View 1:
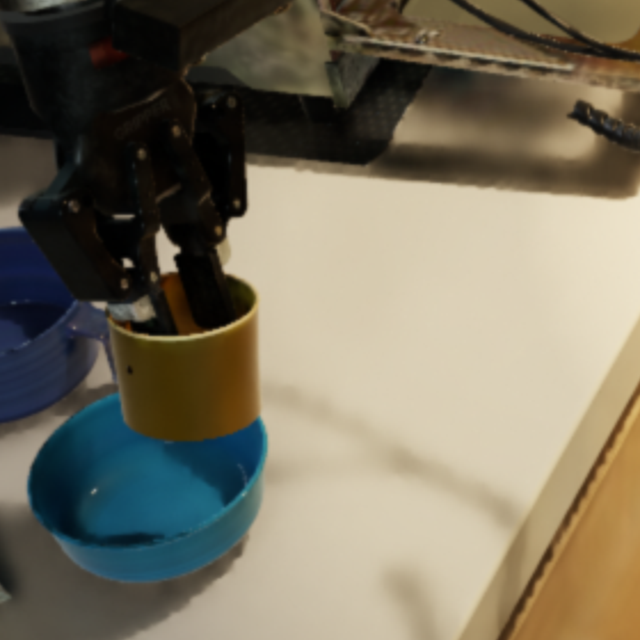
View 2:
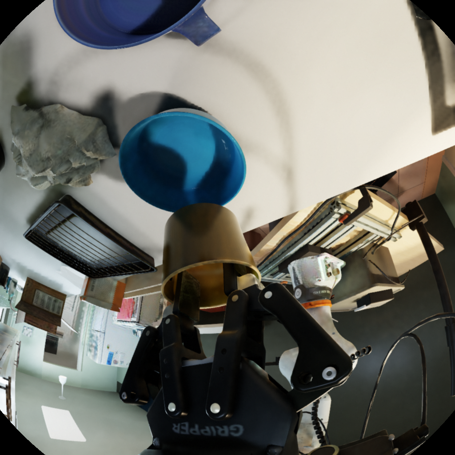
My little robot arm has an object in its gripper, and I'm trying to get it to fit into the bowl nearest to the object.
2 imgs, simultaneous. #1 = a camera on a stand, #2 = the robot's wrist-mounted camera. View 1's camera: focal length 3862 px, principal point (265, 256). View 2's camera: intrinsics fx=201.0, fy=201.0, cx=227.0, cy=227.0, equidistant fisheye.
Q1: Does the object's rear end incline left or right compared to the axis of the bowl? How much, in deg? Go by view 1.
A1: right, 10 deg
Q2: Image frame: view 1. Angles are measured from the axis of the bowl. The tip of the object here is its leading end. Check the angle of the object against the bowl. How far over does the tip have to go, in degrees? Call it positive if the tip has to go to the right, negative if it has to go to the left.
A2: +10°
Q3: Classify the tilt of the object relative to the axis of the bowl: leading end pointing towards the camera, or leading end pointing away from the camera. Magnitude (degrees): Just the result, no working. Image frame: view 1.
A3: towards, 11 deg
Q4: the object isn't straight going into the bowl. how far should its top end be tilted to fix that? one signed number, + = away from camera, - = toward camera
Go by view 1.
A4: -11°
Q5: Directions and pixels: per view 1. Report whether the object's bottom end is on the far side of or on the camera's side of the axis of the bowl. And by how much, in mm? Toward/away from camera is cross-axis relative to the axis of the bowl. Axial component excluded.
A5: camera's side, 24 mm
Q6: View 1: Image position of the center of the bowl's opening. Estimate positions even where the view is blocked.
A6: (146, 462)
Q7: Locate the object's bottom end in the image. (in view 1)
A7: (192, 410)
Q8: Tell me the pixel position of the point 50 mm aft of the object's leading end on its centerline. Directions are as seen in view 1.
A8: (182, 314)
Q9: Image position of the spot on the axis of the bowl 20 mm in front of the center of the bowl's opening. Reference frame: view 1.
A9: (136, 431)
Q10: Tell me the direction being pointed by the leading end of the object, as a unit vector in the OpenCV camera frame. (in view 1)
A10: [0.09, 0.90, 0.43]
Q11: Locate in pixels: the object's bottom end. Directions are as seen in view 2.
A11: (202, 231)
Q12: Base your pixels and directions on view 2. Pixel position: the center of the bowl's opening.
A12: (179, 173)
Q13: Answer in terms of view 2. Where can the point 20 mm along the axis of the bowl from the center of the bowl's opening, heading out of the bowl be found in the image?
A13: (175, 189)
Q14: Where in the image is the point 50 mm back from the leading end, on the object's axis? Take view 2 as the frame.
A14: (210, 282)
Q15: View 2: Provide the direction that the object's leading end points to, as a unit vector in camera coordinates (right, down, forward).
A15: [-0.20, -0.72, 0.67]
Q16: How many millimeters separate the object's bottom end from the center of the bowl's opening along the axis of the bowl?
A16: 41 mm
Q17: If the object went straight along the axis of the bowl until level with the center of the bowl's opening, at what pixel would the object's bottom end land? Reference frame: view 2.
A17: (205, 196)
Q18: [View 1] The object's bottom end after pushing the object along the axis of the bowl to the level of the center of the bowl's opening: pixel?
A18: (212, 475)
